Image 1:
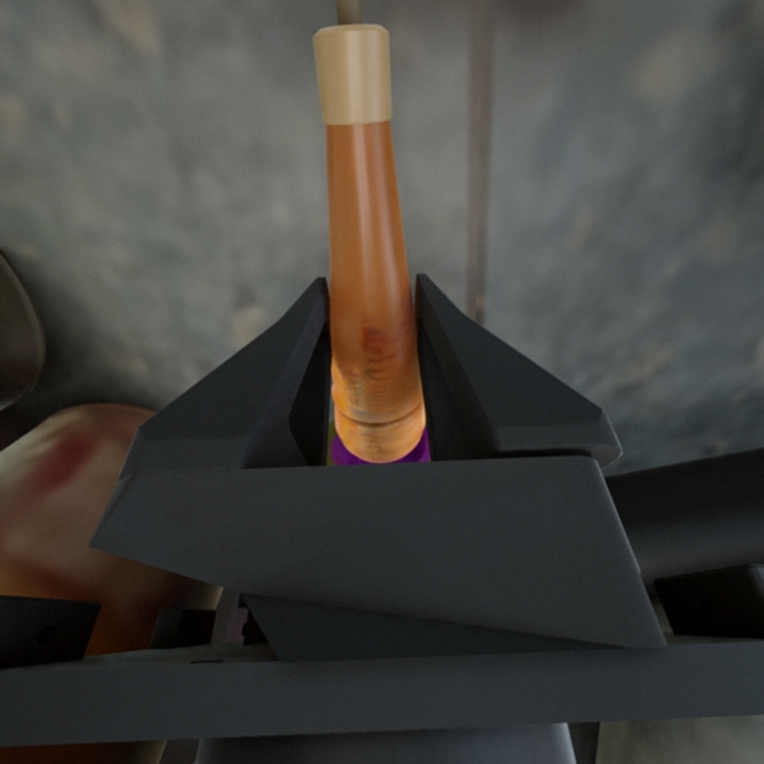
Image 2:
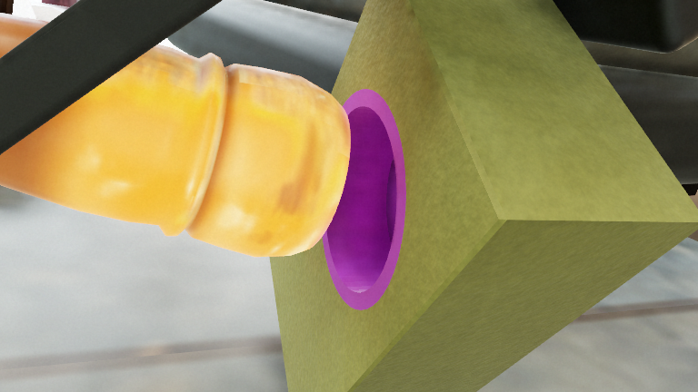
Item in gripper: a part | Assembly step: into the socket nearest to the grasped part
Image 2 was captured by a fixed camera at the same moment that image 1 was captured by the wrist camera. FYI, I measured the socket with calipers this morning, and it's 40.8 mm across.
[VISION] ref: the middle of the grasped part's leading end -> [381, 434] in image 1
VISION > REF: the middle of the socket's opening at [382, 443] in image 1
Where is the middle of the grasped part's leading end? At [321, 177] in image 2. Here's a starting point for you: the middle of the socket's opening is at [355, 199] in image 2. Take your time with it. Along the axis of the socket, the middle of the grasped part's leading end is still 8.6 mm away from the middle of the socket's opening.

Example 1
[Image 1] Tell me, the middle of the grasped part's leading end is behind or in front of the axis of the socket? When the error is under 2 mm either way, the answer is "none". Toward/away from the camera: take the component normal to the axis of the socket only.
in front

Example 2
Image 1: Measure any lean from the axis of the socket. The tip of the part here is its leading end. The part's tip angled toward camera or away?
away

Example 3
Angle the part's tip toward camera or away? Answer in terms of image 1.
toward
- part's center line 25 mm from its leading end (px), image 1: [378, 393]
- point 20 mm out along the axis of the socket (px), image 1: [379, 407]
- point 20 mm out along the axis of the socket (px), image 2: [266, 196]
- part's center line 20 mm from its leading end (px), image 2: [229, 155]
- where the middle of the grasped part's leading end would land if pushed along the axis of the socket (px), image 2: [358, 179]
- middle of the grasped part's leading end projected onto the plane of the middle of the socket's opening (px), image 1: [382, 450]
